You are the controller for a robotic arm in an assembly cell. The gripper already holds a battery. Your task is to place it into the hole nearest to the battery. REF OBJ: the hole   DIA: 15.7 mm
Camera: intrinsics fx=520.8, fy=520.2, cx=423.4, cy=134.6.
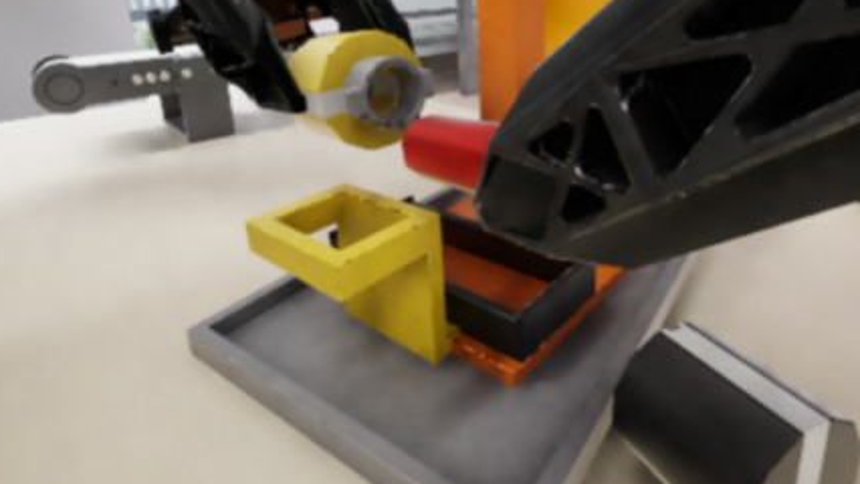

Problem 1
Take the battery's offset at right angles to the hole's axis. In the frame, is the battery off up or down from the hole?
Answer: down
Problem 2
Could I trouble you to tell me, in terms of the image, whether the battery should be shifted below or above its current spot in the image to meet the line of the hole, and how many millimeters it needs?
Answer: Above, 11.5 mm
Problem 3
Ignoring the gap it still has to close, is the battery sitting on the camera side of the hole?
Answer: Yes
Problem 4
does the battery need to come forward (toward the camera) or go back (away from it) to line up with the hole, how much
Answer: back, 1.4 mm
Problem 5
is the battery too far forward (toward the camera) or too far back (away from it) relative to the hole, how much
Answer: too far forward, 1.4 mm
